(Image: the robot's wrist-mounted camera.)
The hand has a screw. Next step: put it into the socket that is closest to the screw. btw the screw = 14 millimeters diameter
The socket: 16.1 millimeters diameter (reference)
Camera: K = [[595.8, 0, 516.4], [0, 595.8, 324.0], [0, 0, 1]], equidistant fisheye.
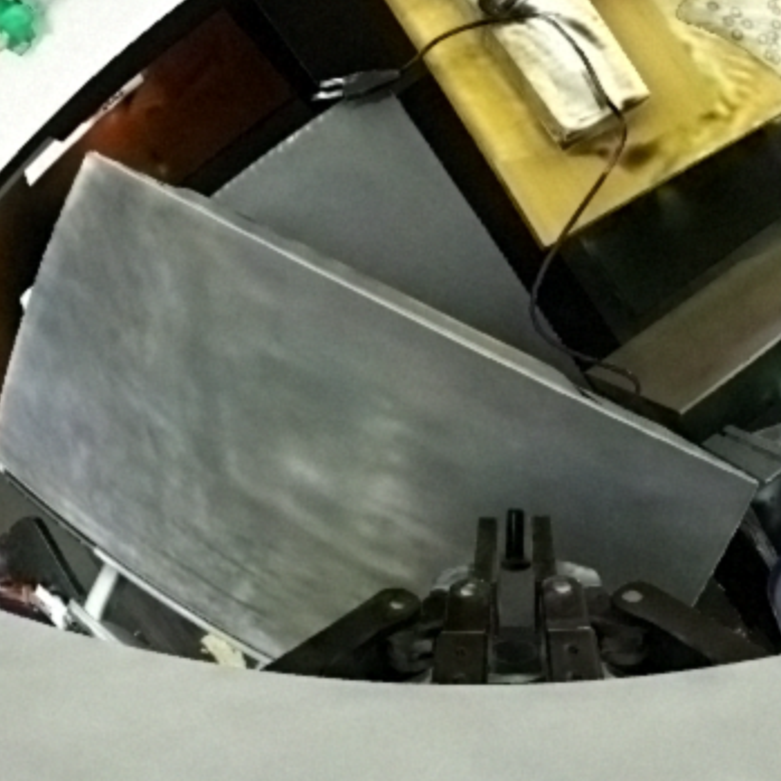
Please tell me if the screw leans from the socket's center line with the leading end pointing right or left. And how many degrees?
0 degrees
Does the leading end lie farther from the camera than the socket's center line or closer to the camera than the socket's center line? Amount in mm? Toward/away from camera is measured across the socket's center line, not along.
closer, 3 mm
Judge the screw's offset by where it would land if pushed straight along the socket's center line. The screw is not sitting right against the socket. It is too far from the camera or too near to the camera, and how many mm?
Too near to the camera, by 3 mm.
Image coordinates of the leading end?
[514, 570]
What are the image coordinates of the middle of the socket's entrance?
[513, 650]
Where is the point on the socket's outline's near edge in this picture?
[512, 662]
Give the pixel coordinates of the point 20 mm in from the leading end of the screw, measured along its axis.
[515, 514]
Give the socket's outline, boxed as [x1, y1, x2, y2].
[490, 640, 535, 661]
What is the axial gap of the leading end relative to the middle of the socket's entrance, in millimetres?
34 mm
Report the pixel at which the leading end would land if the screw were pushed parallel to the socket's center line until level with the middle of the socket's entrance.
[512, 654]
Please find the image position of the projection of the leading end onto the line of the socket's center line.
[514, 566]
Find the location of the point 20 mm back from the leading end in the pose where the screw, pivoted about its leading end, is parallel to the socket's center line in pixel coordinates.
[515, 515]
